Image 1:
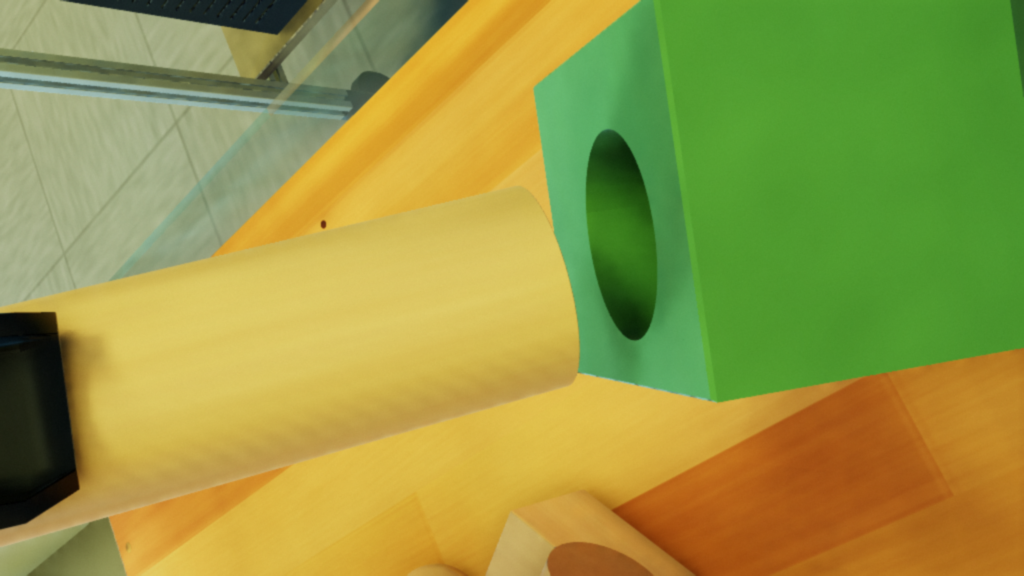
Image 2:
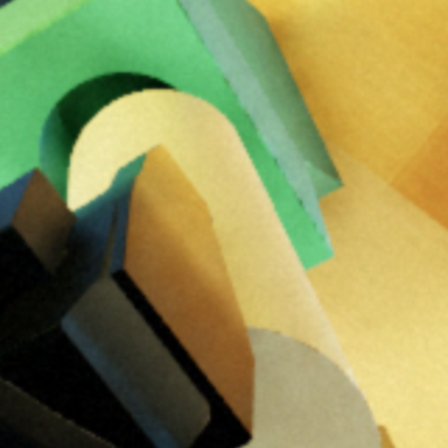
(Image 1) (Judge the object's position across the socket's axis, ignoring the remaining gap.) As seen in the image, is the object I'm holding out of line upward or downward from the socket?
downward
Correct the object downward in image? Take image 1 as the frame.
No
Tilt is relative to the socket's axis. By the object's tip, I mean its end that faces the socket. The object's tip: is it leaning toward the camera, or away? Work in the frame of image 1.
away
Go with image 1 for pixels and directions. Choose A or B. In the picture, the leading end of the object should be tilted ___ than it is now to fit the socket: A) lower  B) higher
A
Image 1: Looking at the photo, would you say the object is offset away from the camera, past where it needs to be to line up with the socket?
Yes
